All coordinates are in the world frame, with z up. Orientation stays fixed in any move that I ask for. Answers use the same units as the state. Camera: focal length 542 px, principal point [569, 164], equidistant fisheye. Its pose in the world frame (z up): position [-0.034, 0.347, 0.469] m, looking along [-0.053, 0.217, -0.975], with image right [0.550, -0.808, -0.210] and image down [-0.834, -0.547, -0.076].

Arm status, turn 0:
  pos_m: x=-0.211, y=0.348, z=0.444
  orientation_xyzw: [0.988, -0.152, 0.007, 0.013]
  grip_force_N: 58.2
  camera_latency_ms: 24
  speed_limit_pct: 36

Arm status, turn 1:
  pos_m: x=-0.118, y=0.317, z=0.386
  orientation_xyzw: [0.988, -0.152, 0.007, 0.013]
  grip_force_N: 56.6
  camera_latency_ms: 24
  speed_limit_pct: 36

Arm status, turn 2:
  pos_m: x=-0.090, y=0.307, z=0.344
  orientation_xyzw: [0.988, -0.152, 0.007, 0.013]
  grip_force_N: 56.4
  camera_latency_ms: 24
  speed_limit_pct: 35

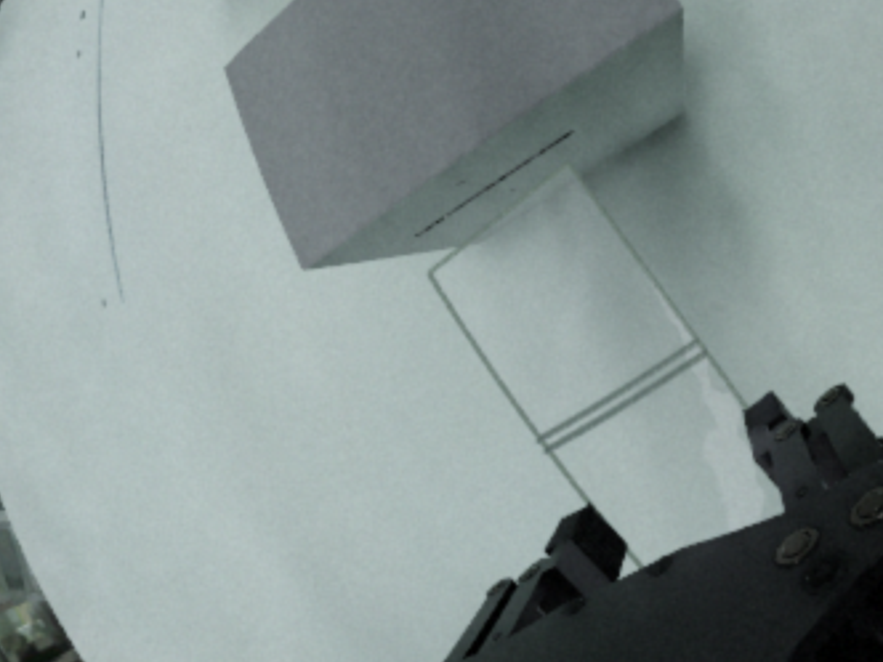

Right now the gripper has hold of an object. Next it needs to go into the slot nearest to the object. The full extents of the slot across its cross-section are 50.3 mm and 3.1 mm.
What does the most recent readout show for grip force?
56.4 N
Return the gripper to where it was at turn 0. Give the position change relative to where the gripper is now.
x=-0.121, y=0.041, z=0.100
